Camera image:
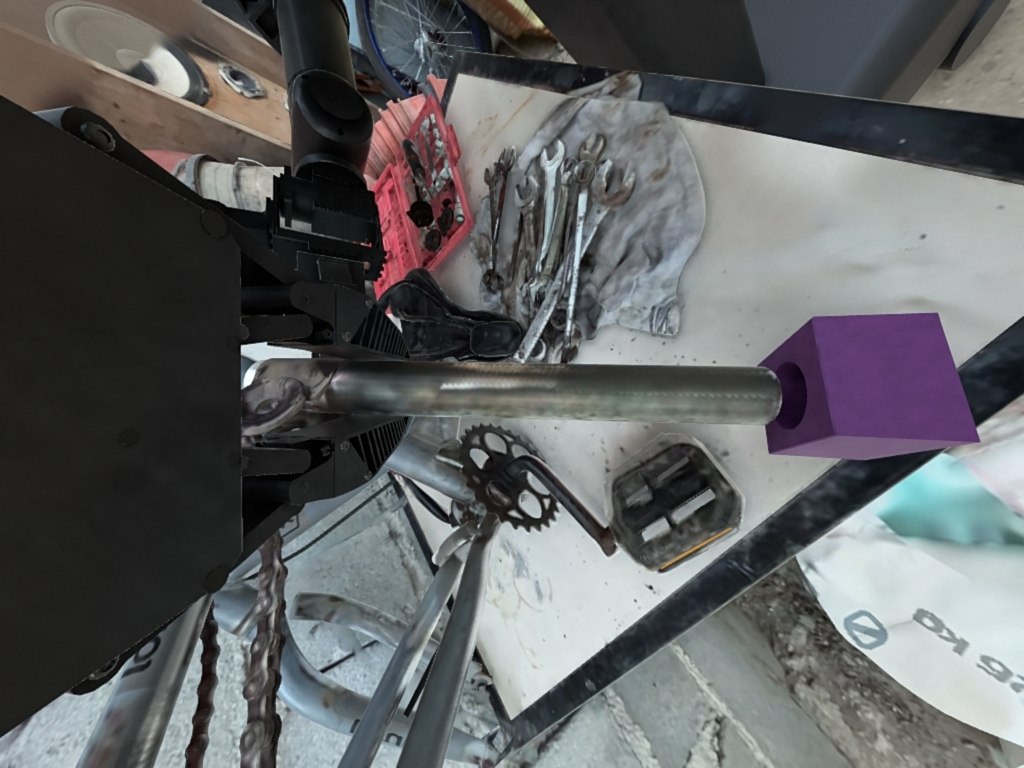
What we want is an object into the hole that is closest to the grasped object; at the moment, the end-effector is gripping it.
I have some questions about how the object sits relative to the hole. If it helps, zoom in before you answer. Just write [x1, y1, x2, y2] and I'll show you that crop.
[580, 260, 950, 630]
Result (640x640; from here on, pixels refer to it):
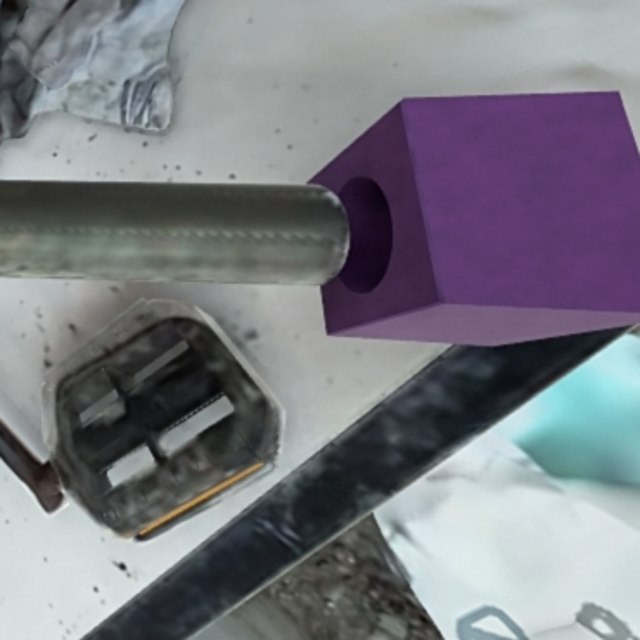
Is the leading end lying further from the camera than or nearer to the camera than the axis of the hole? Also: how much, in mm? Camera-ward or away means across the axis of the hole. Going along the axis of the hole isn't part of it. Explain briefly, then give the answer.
Leading end at [313, 235], hole at [358, 234]
Gap along the axis ≈ 11.1 mm
Pushed straight in, it lands at [361, 236]
Its miss has a component of 3.7 px nearer to the camera
Scale that way ≈ 2.0 px/mm
Offset = 3.7 / 2.0 = 1.8 mm
=> 1.8 mm nearer
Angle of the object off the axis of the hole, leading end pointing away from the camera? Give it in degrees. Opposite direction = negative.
11
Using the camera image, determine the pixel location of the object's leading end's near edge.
[351, 236]
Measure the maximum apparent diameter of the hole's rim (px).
118
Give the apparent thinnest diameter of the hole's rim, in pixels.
63
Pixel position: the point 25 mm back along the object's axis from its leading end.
[217, 233]
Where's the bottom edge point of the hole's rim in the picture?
[357, 294]
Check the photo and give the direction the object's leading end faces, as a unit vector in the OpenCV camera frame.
[1.00, 0.02, -0.07]
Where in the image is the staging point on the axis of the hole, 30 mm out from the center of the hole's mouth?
[232, 232]
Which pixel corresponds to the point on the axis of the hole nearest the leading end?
[310, 233]
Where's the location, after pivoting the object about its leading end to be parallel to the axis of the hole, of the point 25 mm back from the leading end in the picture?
[210, 232]
